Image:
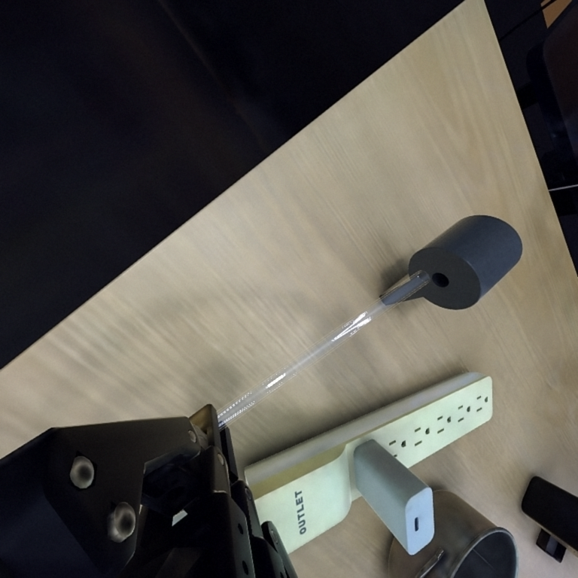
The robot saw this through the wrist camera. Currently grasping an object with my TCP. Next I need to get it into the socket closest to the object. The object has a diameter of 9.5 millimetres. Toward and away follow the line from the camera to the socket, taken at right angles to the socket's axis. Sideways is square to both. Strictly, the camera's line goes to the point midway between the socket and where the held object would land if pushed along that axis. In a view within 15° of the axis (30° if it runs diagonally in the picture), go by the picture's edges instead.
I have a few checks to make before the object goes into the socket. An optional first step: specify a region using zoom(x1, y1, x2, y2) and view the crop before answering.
zoom(370, 220, 470, 320)
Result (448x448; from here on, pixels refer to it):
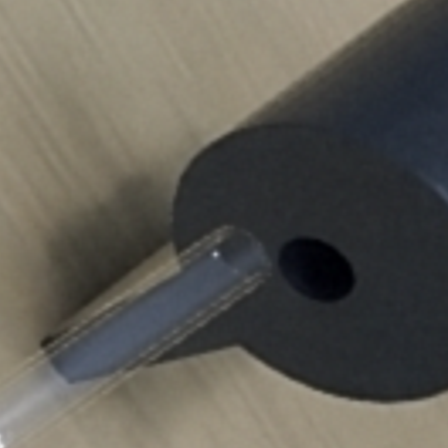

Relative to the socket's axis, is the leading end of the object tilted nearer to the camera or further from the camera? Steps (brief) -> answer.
If it were straight, the object would be seen about 47° from end-on
It's seen about 54° from end-on
Its back end leans 54 - 47 = 7° further from the camera, so its leading end points nearer to the camera
Final answer: Nearer

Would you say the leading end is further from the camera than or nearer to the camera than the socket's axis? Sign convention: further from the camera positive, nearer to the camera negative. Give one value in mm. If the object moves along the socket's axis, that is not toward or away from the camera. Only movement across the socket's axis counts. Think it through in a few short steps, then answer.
Leading end at (241,253), socket at (315,270)
Gap along the axis ≈ 5.0 mm
Pushed straight in, it lands at (262,236)
Its miss has a component of 10.3 px further from the camera
Scale that way ≈ 5.34 px/mm
Offset = 10.3 / 5.34 = 1.9 mm
Final answer: 1.9

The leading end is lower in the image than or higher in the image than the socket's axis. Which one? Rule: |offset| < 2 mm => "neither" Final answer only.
Higher
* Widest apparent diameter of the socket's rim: 83 px
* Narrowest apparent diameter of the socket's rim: 57 px
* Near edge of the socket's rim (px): (339,251)
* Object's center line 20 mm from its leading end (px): (138,325)
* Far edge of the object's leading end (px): (226,267)
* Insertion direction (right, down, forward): [0.79, -0.52, 0.31]
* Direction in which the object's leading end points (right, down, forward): [0.83, -0.52, 0.20]
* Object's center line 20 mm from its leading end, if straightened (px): (151,326)
